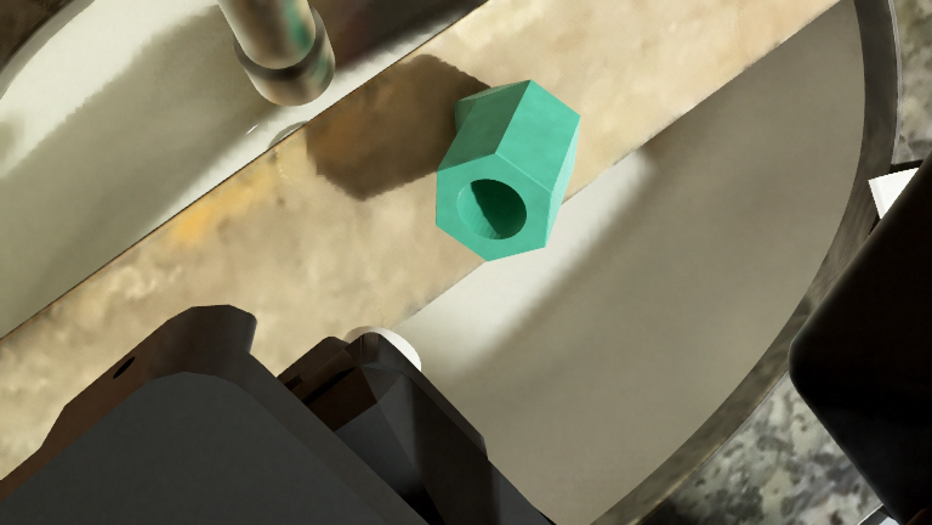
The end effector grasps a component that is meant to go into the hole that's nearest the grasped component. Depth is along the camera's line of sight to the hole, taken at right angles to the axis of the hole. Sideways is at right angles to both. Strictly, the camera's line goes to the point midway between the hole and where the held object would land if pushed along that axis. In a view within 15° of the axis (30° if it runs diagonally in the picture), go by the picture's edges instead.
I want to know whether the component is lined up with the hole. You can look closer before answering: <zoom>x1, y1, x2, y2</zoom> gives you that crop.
<zoom>260, 30, 670, 440</zoom>
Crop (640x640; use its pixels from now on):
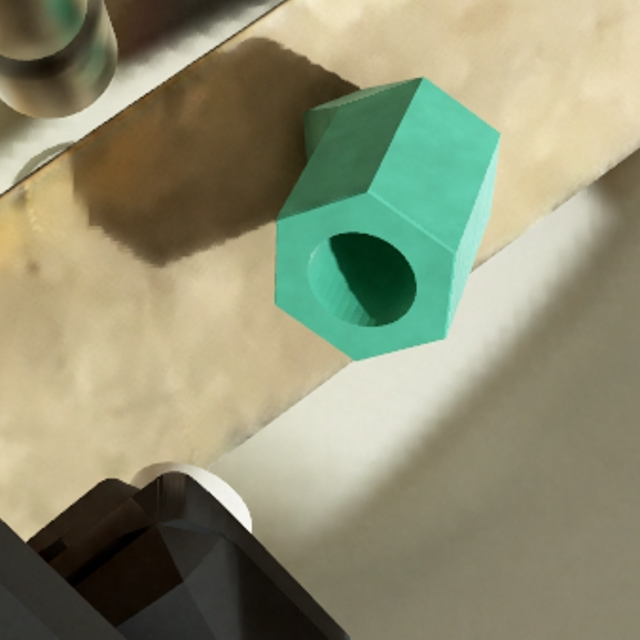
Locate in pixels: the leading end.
[188, 512]
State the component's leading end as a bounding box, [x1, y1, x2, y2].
[126, 462, 251, 560]
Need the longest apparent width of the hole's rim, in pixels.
113
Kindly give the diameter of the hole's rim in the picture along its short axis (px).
90
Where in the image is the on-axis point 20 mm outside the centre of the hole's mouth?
[329, 351]
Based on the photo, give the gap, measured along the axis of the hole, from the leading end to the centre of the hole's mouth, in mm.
69.1
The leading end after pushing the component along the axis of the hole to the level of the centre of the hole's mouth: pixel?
[332, 228]
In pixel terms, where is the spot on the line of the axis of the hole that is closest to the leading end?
[229, 571]
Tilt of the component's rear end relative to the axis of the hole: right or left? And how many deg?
0 deg
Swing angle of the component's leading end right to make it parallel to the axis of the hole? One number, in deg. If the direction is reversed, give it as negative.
0
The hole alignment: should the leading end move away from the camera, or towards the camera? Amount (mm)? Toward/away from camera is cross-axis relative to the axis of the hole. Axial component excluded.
7.0 mm away
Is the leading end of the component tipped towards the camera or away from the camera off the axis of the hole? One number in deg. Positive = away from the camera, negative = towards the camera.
-1
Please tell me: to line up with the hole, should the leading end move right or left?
right
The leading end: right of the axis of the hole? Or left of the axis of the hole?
left
